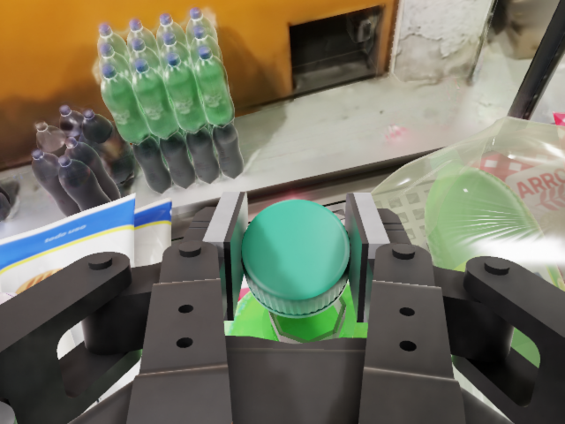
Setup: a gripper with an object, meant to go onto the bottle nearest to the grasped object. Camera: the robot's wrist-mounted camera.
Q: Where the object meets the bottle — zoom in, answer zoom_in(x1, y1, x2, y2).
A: zoom_in(190, 190, 400, 400)
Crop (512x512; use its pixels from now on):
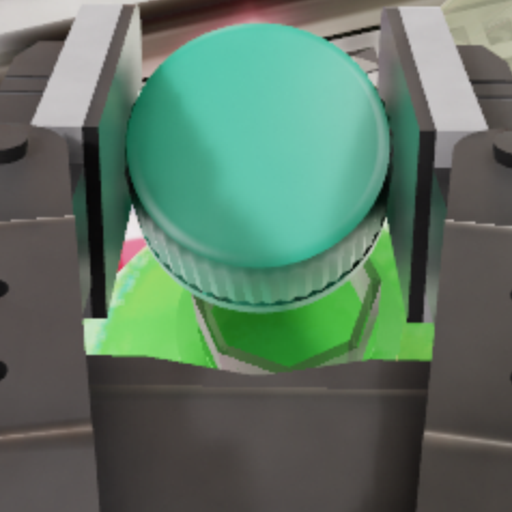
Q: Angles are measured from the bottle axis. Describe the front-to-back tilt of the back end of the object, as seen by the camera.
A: Leaning toward the camera
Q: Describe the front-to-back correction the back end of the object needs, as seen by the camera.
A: Leaning away from the camera
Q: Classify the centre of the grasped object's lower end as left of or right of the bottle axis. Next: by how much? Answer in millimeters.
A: 2.2 mm left
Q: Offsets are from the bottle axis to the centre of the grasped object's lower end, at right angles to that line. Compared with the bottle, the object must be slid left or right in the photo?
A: Right
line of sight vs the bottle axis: 22.1°
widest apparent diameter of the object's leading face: 254 px
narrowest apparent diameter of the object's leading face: 239 px
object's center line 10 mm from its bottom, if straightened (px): (257, 149)
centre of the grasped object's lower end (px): (261, 187)
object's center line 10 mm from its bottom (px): (258, 158)
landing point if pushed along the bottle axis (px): (267, 256)
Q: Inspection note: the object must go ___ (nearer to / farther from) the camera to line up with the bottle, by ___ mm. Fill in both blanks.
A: Nearer to, 4.2 mm
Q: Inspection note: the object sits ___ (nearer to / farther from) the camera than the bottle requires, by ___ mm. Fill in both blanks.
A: Farther from, 4.2 mm
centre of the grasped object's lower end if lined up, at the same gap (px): (281, 216)
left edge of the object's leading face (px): (134, 196)
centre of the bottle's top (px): (285, 283)
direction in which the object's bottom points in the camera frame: [0.05, 0.44, 0.90]
